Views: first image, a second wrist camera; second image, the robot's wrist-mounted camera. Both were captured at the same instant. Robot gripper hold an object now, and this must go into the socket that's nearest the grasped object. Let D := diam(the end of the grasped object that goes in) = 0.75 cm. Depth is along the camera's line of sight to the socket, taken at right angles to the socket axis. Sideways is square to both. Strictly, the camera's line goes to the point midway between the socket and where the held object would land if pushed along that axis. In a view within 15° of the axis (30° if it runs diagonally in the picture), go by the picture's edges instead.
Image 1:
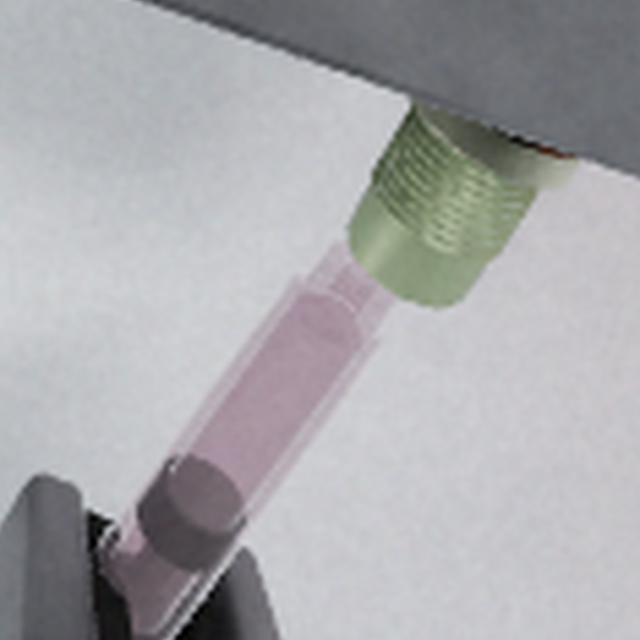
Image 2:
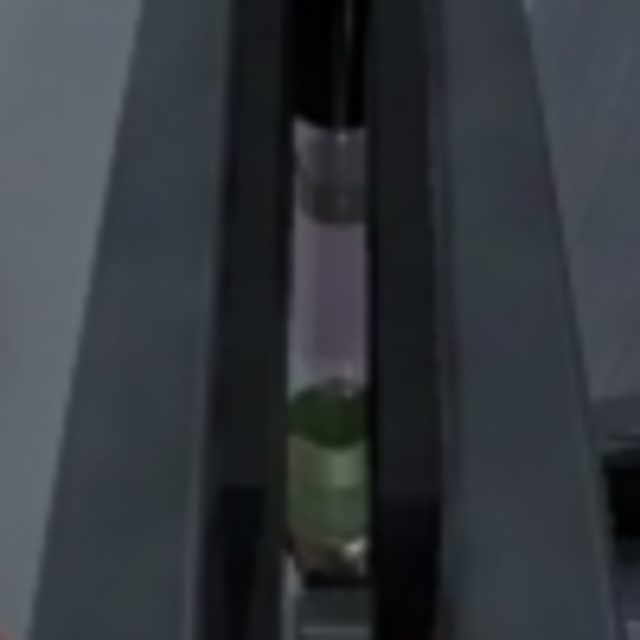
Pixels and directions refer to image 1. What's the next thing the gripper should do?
Swing the object's tail end 3.9° to the right and 3.6° away from the viewer, pivoting on its leading end. Move the object 2 mm to the right and 2 mm toward the viewer. Then push it straight in.
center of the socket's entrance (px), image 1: (403, 263)
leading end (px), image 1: (364, 272)
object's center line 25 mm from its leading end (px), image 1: (164, 550)
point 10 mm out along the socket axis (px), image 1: (328, 385)
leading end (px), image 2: (340, 369)
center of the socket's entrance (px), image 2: (333, 413)
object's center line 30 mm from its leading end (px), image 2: (340, 89)
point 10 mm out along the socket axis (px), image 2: (320, 329)
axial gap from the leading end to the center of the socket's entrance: 3 mm
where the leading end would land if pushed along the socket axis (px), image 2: (343, 392)
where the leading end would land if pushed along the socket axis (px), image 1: (385, 237)

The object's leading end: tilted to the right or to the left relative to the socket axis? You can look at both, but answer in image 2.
left

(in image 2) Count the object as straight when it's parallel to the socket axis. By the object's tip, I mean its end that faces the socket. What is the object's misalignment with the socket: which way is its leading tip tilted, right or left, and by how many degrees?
Left, 4.9 degrees

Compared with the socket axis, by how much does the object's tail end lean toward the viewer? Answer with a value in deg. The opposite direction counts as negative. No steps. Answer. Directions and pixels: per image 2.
1.8

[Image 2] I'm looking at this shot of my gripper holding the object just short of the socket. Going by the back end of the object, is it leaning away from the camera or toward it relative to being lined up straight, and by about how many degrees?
Toward the camera, 1.8°
